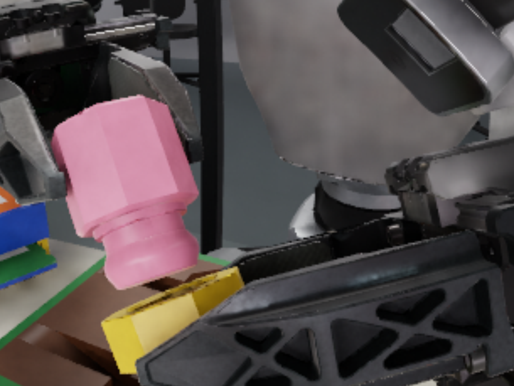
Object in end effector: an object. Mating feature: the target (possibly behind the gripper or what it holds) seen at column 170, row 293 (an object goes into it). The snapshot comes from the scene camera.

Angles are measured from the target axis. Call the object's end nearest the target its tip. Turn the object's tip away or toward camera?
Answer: away
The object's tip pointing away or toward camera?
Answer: toward
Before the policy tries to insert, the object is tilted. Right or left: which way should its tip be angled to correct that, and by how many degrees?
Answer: Right, 4 degrees
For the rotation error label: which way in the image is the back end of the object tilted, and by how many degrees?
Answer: Right, 4°
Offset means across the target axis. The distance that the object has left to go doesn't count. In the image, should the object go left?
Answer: No
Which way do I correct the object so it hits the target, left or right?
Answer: right
